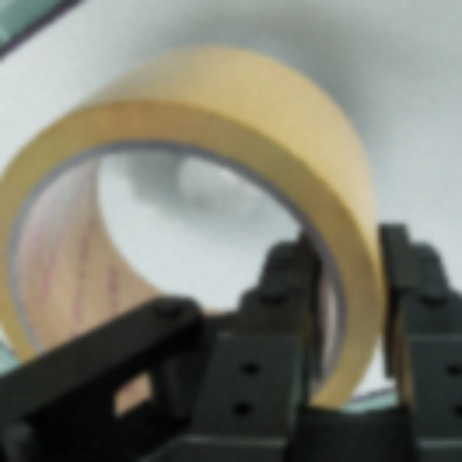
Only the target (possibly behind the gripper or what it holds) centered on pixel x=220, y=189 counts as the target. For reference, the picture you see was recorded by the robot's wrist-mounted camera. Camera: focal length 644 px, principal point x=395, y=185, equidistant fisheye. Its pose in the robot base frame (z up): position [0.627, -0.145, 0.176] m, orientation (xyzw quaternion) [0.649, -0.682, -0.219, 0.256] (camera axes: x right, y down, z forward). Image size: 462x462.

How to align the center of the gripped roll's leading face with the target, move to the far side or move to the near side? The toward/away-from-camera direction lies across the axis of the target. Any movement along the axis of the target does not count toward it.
far side
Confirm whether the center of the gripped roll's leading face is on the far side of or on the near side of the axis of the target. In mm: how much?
6 mm to the near side
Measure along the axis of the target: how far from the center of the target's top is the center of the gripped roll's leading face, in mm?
14 mm
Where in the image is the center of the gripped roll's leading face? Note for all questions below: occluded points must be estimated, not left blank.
x=215, y=204
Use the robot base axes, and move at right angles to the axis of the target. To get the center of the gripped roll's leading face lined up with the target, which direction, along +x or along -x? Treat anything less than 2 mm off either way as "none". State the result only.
-x
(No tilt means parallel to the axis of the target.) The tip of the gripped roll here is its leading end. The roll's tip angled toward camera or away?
away
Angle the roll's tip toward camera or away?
toward
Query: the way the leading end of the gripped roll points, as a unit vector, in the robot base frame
[-0.28, 0.00, -0.96]
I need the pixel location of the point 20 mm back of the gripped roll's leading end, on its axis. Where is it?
x=200, y=235
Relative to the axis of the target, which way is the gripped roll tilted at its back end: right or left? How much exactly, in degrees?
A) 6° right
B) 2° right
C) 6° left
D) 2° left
C
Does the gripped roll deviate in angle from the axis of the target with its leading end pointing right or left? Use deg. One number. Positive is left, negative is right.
-6
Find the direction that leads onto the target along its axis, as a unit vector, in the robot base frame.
[0.00, 0.00, -1.00]
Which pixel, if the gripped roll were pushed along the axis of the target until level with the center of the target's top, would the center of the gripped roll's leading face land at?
x=222, y=174
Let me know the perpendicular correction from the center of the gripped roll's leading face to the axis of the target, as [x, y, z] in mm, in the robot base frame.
[-6.0, 1.7, 0.0]
